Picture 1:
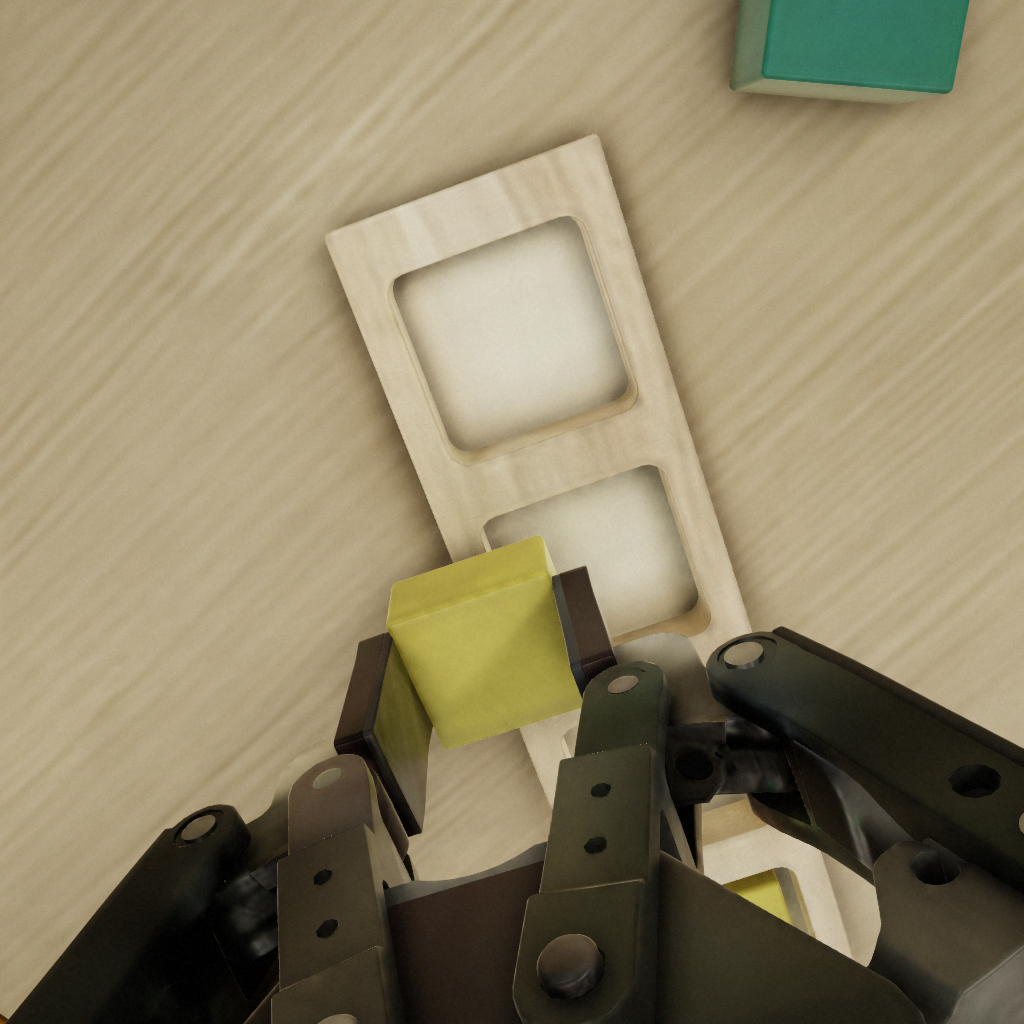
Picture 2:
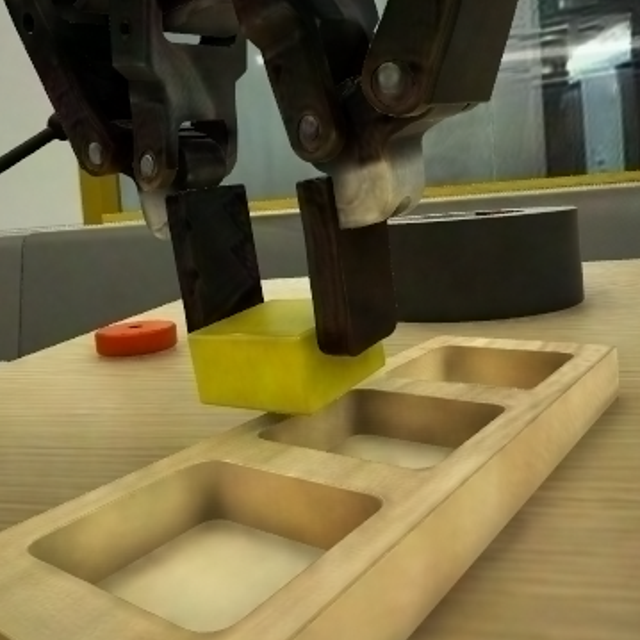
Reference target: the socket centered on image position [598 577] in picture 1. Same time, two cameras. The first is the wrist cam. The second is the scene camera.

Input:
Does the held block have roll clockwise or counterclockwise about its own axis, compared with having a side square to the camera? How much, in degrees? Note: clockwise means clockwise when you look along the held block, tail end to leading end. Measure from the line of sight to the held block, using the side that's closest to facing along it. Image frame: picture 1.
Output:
18 degrees counterclockwise
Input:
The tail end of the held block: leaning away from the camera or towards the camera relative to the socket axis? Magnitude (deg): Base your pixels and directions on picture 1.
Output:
6 degrees away
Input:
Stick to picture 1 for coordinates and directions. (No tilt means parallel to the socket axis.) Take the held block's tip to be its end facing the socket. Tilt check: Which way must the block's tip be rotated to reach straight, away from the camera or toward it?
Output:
The tip must be rotated 6° away from the camera.
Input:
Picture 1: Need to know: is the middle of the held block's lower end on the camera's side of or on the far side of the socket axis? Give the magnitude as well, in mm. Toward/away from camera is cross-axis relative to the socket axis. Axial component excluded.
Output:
3 mm to the far side
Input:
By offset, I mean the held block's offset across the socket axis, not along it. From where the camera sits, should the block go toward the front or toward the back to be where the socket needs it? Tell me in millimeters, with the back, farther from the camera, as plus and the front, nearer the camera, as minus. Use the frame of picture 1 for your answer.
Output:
-3 mm
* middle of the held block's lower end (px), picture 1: (492, 621)
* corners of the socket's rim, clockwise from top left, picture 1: (475, 524), (661, 459), (715, 628), (538, 688)
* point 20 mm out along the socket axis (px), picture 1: (610, 616)
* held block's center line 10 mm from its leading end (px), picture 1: (493, 647)
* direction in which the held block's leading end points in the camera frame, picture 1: [-0.04, -0.41, 0.91]
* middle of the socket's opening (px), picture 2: (383, 420)
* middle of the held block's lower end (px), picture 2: (294, 385)
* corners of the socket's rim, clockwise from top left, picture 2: (249, 436), (354, 386), (512, 405), (427, 471)
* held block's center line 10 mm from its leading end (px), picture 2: (287, 343)
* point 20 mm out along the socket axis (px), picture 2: (376, 324)
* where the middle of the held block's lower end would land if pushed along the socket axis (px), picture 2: (296, 406)
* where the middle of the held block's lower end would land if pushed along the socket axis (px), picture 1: (491, 611)
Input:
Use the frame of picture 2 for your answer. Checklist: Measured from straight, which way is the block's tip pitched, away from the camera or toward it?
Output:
The tip is pitched 4° away from the camera.
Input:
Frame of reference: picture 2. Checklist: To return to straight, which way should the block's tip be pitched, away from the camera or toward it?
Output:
The tip should be pitched 4° toward the camera.
